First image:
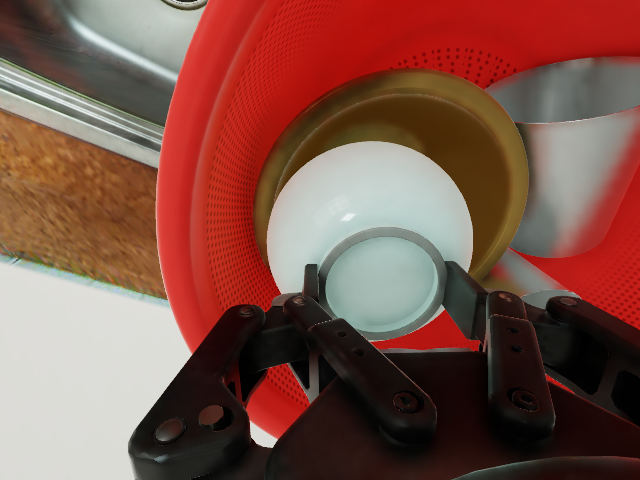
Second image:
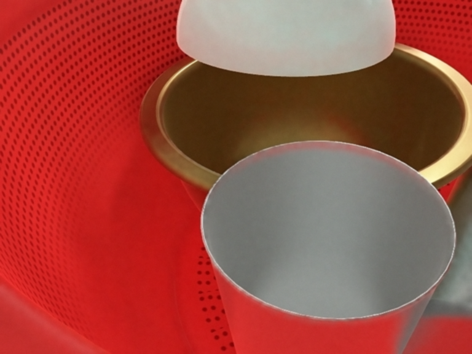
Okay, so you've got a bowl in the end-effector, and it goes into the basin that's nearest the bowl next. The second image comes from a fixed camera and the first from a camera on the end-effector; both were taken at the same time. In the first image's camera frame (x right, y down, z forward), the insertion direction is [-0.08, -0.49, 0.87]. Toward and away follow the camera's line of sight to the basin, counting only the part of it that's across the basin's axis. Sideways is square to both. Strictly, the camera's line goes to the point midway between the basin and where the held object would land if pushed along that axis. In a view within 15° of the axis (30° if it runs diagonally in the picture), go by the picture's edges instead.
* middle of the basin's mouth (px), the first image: [392, 223]
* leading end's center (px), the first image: [365, 242]
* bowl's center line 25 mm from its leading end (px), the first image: [371, 259]
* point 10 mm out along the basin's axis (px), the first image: [396, 230]
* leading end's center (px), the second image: [283, 39]
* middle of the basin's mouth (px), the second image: [306, 94]
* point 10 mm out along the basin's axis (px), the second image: [307, 78]
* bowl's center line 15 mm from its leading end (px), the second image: [284, 13]
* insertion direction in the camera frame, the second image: [0.05, 0.78, 0.63]
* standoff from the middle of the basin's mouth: 26 mm
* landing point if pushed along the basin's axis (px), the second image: [283, 78]
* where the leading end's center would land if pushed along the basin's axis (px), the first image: [358, 224]

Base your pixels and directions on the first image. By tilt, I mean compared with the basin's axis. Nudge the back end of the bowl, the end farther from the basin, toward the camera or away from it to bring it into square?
Away from it

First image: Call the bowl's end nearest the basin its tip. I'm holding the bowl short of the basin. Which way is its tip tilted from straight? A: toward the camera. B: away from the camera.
B

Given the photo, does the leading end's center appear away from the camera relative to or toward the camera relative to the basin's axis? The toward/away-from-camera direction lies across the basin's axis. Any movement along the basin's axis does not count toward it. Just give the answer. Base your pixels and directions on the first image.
toward

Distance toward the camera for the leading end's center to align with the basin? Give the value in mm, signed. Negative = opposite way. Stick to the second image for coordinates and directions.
20
